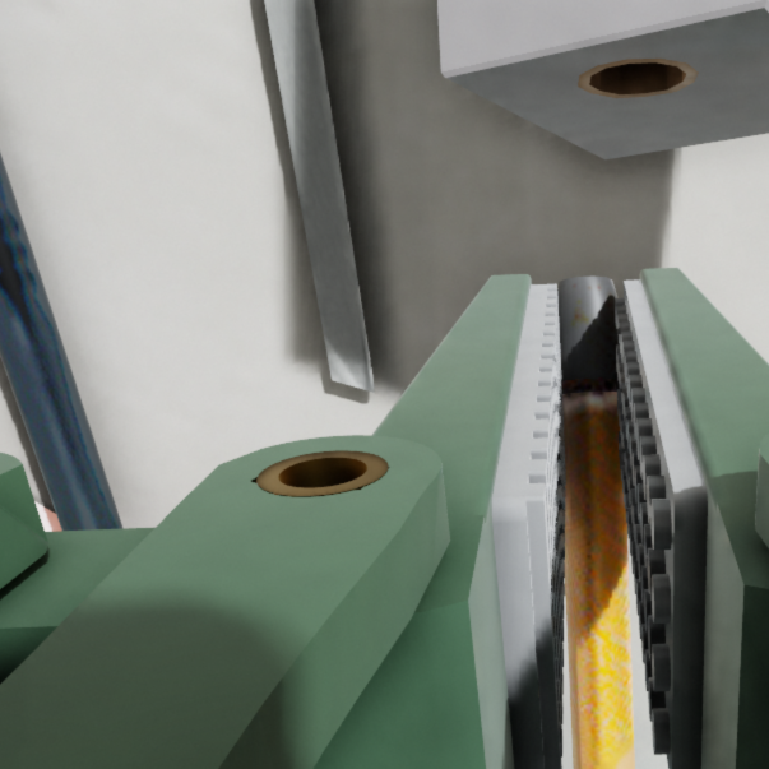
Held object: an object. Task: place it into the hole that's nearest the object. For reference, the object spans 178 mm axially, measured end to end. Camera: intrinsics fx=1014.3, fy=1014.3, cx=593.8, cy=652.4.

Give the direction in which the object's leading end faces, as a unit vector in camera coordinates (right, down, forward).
[-0.04, -0.98, -0.19]

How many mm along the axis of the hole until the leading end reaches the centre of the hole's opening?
22.4 mm

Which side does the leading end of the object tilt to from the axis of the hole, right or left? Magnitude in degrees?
1° left

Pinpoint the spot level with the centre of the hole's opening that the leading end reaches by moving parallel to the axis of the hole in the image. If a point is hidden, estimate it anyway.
[579, 73]

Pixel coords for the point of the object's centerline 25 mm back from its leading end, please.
[593, 493]

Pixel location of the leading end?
[585, 280]

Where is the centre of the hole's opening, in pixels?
[637, 79]

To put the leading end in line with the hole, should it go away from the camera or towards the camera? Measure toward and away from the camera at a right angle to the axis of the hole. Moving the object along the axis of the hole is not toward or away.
Away

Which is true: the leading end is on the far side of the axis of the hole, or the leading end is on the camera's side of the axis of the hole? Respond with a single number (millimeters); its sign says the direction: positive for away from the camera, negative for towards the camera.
-2.6
